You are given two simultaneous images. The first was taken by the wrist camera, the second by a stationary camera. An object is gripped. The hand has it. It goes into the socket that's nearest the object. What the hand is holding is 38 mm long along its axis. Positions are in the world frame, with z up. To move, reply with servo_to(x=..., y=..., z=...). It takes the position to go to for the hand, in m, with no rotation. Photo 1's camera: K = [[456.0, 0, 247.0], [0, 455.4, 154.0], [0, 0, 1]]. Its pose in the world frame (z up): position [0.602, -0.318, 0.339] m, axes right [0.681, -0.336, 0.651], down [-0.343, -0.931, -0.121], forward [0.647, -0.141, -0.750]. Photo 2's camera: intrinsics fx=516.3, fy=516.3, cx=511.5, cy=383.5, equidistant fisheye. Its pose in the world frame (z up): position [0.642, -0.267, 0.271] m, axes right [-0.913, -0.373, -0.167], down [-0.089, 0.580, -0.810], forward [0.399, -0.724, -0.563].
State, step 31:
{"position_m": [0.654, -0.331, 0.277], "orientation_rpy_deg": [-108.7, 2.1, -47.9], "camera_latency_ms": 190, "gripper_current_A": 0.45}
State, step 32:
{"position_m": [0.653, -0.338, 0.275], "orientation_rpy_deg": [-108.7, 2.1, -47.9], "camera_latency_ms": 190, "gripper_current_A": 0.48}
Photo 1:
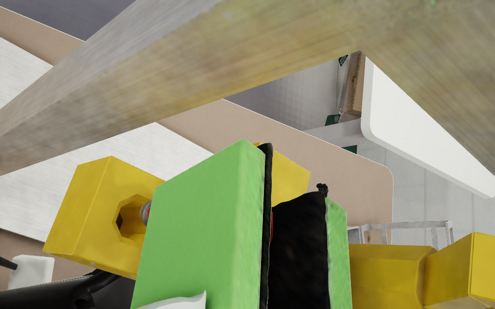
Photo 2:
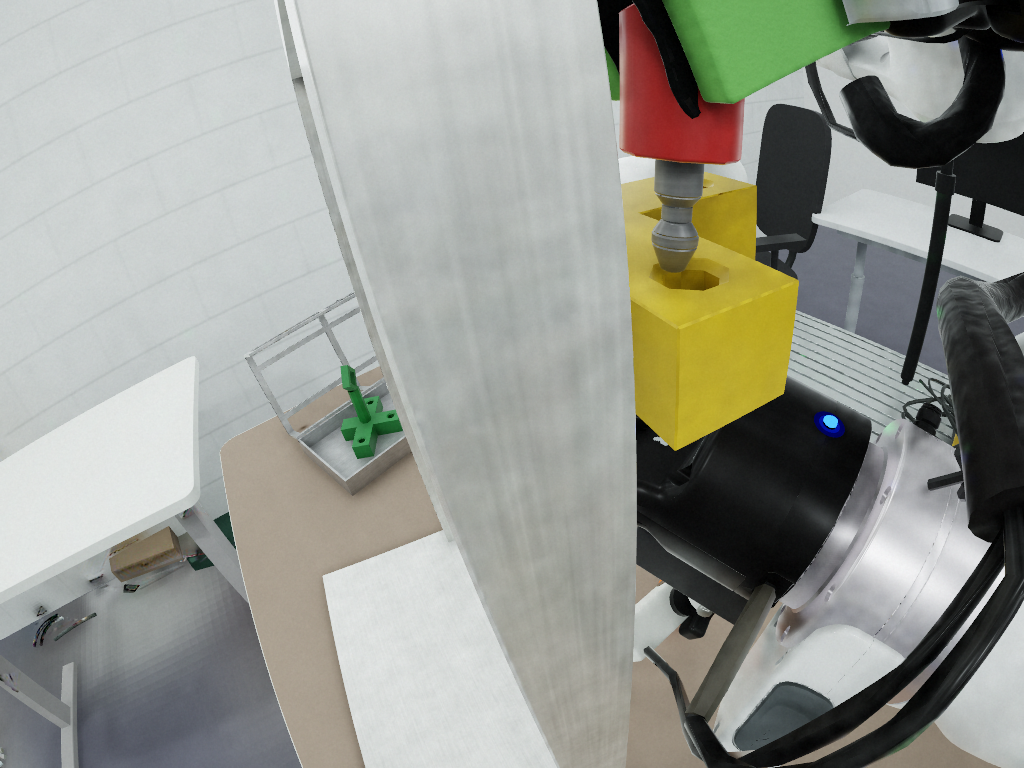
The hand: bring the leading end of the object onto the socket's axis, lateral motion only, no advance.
servo_to(x=0.650, y=-0.339, z=0.275)
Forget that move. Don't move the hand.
servo_to(x=0.653, y=-0.338, z=0.275)
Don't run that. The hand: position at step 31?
[0.654, -0.331, 0.277]
